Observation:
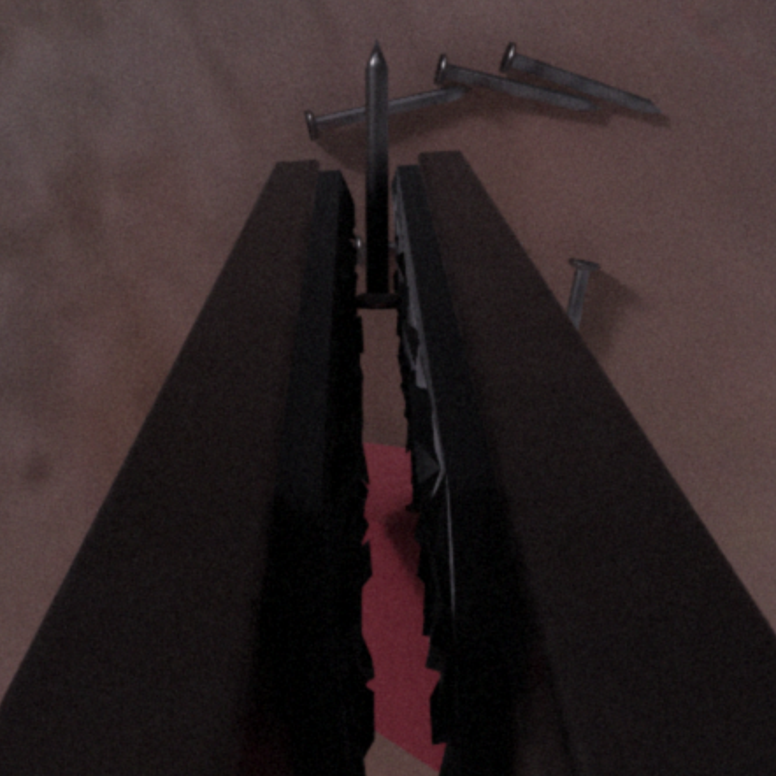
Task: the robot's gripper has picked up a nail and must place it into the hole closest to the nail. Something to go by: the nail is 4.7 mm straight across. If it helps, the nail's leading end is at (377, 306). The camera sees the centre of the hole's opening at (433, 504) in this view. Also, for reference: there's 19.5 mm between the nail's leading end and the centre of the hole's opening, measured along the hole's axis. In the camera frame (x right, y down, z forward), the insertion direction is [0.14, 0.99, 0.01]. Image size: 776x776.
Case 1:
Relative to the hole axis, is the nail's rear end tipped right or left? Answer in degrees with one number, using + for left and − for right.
-8
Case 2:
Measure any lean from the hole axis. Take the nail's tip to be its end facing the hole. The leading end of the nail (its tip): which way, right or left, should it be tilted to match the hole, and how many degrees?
Right, 8°
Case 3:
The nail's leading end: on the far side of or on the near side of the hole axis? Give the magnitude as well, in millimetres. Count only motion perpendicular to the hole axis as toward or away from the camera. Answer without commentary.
Near side, 3 mm
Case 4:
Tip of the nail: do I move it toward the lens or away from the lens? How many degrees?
Toward the lens, 5°
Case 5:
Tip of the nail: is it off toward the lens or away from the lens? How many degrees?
Away from the lens, 5°
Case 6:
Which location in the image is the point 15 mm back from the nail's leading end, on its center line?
(377, 141)
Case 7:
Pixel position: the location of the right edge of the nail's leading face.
(403, 306)
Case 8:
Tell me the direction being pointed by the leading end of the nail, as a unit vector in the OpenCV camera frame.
[0.00, 1.00, 0.09]
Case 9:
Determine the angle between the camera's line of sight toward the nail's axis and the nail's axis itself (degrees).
83°
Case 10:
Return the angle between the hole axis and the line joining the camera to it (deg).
76°
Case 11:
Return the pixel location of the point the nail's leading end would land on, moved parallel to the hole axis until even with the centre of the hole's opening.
(407, 516)
